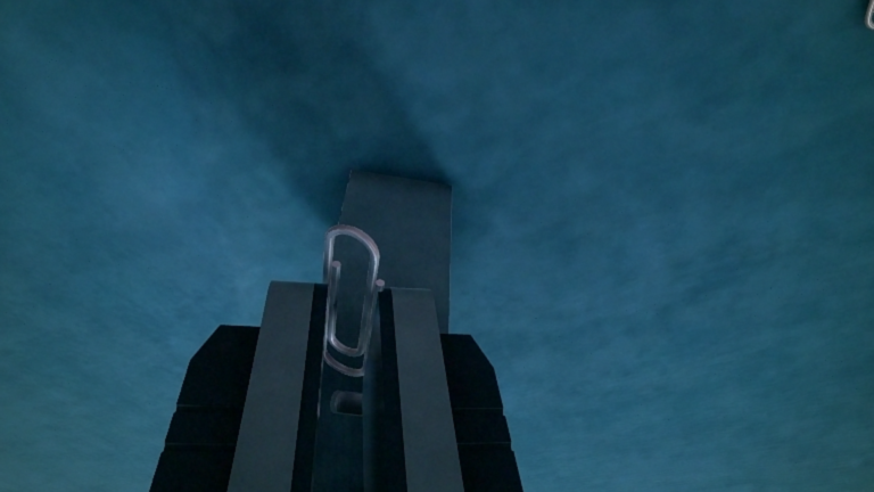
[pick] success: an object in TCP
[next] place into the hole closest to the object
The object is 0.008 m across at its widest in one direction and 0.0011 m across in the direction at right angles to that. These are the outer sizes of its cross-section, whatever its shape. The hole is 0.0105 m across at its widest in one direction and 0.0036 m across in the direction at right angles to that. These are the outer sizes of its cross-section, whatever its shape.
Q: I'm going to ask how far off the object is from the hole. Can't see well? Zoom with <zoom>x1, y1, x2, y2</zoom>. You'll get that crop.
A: <zoom>210, 170, 500, 460</zoom>
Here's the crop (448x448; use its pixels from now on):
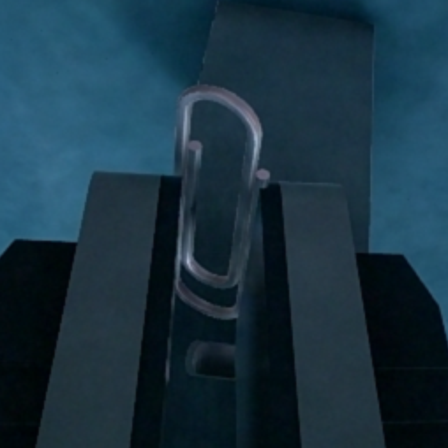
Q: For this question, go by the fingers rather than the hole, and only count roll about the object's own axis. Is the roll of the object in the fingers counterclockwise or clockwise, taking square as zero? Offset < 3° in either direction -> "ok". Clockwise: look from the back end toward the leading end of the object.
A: Clockwise
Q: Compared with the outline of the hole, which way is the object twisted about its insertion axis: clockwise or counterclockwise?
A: It's twisted clockwise.
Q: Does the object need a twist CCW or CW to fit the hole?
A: It needs a 19.7° twist CCW.
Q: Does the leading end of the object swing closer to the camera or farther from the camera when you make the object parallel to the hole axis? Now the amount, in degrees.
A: 0.7° farther
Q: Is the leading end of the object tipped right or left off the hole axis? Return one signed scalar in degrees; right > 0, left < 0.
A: 0.0
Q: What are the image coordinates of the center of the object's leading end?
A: (205, 311)
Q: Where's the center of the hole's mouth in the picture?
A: (244, 363)
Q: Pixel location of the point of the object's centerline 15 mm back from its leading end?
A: (215, 210)
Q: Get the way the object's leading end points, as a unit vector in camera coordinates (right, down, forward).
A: [-0.17, 0.71, 0.68]
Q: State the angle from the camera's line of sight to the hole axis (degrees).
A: 28.8
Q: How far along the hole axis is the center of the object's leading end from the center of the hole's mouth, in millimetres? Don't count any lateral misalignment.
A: 9.6 mm
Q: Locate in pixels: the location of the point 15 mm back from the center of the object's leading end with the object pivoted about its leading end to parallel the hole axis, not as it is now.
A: (215, 212)
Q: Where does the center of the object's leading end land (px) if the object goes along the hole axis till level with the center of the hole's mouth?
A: (200, 361)
